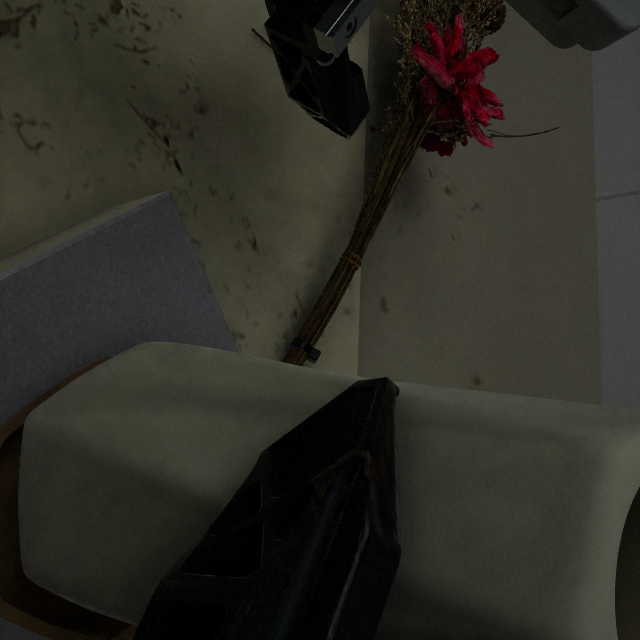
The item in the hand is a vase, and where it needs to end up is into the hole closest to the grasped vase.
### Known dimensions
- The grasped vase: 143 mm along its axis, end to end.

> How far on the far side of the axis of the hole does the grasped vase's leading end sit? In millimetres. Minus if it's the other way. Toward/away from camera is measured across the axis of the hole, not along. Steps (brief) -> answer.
Leading end at (144, 480), hole at (111, 501)
Gap along the axis ≈ 19.3 mm
Pushed straight in, it lands at (101, 476)
Its miss has a component of 14.0 px to the near side
Scale that way ≈ 2.88 px/mm
Offset = 14.0 / 2.88 = 4.9 mm
Final answer: -4.9

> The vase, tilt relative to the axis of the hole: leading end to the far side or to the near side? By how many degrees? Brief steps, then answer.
If it were straight, the vase would be seen about 39° from end-on
It's seen about 29° from end-on
Its rear end leans 39 - 29 = 10° to the near side, so its leading end points to the far side
Final answer: far side, 10°

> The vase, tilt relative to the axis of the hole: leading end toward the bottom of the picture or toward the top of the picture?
up
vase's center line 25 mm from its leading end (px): (192, 489)
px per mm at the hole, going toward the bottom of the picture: 3.6
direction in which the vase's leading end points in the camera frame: [-0.66, 0.07, 0.75]
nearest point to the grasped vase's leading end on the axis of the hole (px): (154, 506)
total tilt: 11°
